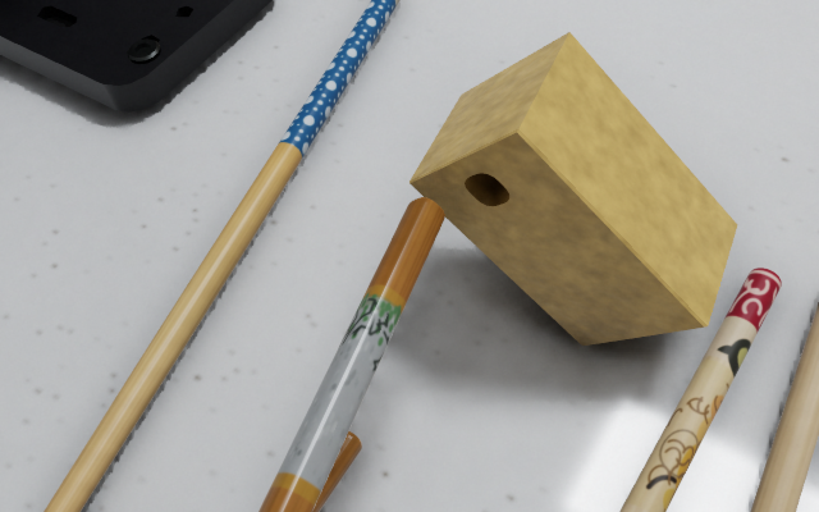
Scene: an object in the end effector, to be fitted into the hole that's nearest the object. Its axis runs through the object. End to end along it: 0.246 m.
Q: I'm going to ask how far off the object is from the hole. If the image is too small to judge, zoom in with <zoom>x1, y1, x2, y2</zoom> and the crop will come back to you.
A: <zoom>360, 120, 600, 360</zoom>
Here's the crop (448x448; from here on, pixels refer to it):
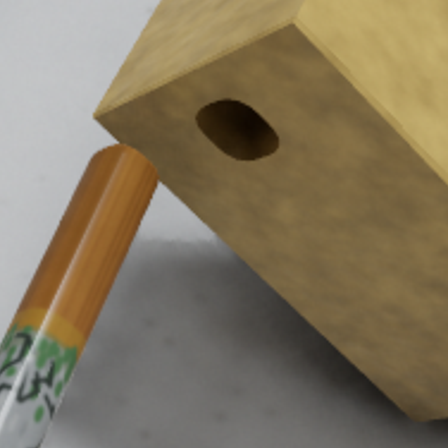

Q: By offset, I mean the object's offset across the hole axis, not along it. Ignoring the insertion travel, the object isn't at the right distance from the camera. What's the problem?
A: It's too far from the camera.

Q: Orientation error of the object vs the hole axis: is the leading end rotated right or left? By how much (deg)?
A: 4 deg left

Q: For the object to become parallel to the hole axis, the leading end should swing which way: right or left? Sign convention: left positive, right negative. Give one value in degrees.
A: -4

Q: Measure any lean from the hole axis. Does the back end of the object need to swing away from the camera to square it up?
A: Yes

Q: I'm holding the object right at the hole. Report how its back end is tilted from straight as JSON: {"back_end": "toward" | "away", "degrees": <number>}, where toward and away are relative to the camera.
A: {"back_end": "toward", "degrees": 2}

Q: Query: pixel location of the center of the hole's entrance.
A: (237, 130)

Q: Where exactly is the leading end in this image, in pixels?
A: (127, 164)

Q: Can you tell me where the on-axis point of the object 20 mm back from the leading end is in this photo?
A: (53, 323)

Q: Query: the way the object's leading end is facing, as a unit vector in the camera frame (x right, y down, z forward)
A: [0.36, -0.76, 0.54]

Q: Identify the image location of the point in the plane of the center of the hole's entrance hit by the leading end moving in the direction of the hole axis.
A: (154, 116)
